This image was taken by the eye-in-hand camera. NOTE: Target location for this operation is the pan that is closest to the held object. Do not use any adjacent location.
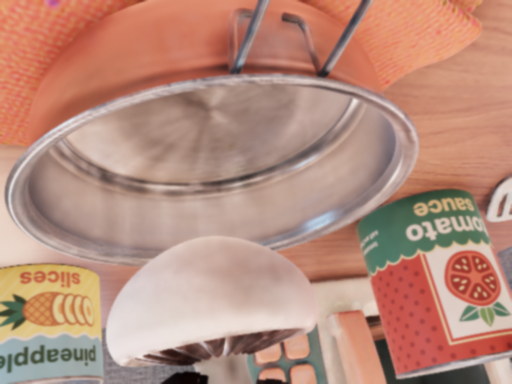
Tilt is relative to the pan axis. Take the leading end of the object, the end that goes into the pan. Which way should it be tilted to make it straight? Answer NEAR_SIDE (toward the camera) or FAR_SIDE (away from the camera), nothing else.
FAR_SIDE

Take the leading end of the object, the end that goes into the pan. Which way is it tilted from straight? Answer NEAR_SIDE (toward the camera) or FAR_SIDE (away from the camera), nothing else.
NEAR_SIDE

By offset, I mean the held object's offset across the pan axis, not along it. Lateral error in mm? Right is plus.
-5.6 mm

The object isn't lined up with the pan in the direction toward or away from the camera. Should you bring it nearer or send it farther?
Farther

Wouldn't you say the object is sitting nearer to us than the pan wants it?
Yes
